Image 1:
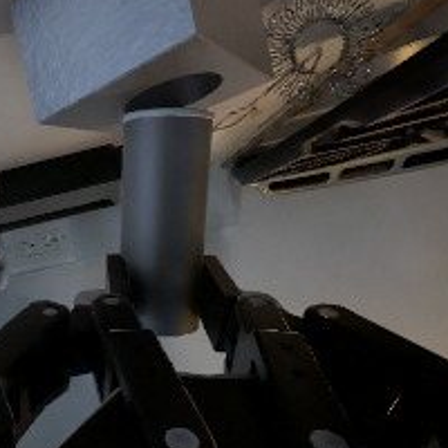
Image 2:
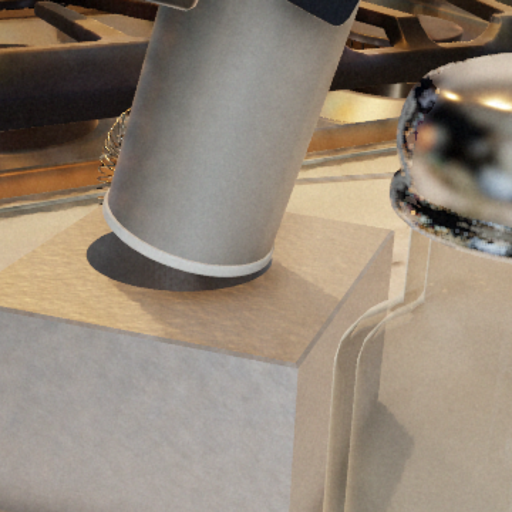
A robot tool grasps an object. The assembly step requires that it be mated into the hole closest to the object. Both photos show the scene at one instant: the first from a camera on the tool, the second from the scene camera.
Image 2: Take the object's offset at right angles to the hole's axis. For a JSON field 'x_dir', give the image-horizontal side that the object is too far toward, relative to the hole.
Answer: right
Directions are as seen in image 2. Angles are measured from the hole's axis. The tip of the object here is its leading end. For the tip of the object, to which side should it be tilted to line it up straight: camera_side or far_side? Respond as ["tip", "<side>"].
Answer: ["tip", "camera_side"]
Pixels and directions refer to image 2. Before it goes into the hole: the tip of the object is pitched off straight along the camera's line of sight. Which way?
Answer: Away from the lens
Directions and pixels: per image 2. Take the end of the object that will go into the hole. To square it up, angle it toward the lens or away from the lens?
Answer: Toward the lens
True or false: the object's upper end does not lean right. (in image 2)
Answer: false
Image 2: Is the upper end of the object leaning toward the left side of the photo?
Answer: No
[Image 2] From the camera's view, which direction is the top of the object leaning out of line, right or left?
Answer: Right
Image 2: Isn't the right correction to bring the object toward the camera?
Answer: No
